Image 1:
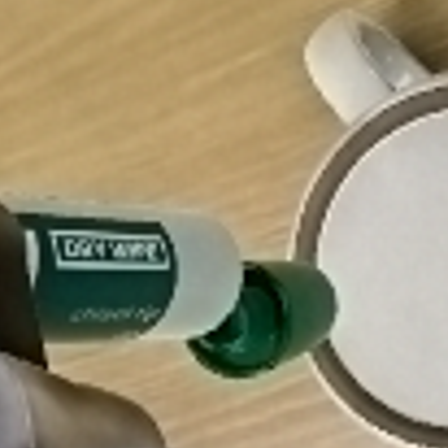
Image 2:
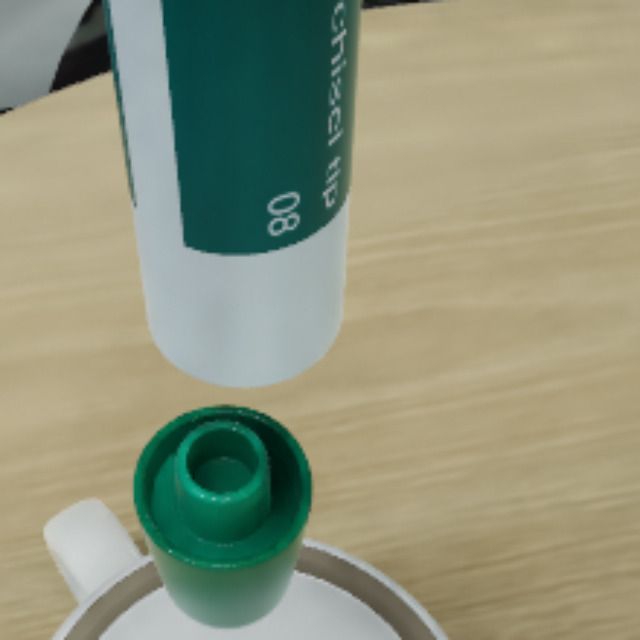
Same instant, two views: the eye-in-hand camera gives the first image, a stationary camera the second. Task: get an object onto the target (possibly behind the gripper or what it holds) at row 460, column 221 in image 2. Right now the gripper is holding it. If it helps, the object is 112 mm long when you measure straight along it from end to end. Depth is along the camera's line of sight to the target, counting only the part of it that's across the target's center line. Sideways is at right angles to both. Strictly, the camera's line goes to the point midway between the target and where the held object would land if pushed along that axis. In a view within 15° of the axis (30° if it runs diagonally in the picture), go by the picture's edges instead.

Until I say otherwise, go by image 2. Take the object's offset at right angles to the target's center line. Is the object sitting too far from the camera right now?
Yes
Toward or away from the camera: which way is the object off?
Away from the camera
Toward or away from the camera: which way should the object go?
Toward the camera
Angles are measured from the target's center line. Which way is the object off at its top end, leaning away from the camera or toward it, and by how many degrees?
Away from the camera, 4°
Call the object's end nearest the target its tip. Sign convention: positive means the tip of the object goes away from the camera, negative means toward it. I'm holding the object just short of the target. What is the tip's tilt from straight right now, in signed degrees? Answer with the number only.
-4
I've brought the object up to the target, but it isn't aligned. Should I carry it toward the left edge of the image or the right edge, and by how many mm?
The left edge, 2.5 mm
